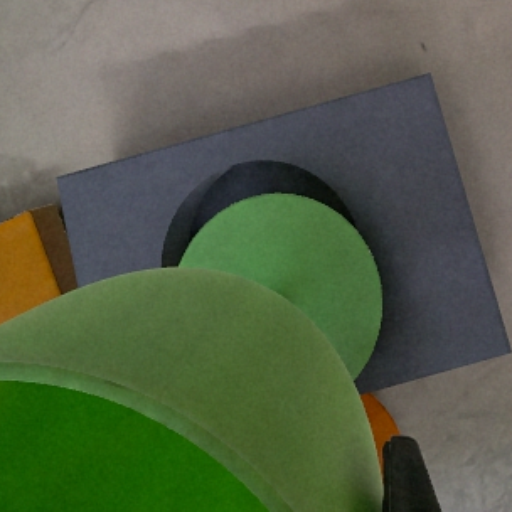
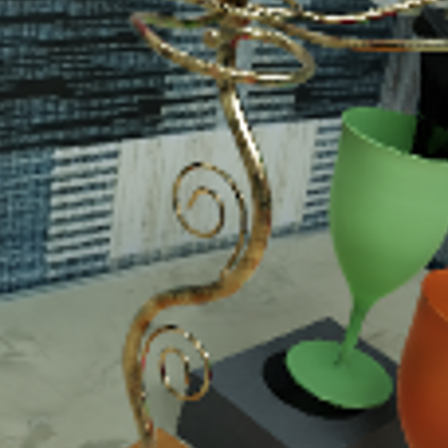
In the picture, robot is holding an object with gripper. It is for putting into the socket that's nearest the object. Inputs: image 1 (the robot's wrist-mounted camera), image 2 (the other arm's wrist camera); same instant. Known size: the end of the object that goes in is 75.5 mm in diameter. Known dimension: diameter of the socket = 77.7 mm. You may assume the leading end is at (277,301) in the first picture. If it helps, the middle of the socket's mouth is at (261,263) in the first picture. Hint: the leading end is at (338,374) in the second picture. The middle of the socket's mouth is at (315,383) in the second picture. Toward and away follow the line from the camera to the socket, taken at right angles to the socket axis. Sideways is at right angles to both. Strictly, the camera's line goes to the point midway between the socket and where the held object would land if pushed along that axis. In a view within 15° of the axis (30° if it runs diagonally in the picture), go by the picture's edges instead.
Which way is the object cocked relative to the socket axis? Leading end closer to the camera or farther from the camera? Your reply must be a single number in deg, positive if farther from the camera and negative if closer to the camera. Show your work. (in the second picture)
If it were straight, the object would be seen about 60° from end-on
It's seen about 61° from end-on
Its back end leans 61 - 60 = 1° farther from the camera, so its leading end points closer to the camera
Answer: -1
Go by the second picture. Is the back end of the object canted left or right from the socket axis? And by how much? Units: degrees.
0°
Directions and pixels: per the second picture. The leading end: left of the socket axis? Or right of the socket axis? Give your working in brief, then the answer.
Leading end at (338,374), socket at (315,383)
Gap along the axis ≈ 12.5 mm
Pushed straight in, it lands at (333,390)
Its miss has a component of 18.8 px right
Scale that way ≈ 1.46 px/mm
Offset = 18.8 / 1.46 = 12.9 mm
Answer: Right
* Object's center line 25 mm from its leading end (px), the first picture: (263,324)
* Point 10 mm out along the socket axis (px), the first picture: (255,270)
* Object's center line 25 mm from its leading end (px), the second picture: (349,341)
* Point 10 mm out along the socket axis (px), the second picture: (320,370)
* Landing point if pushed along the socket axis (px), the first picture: (283,290)
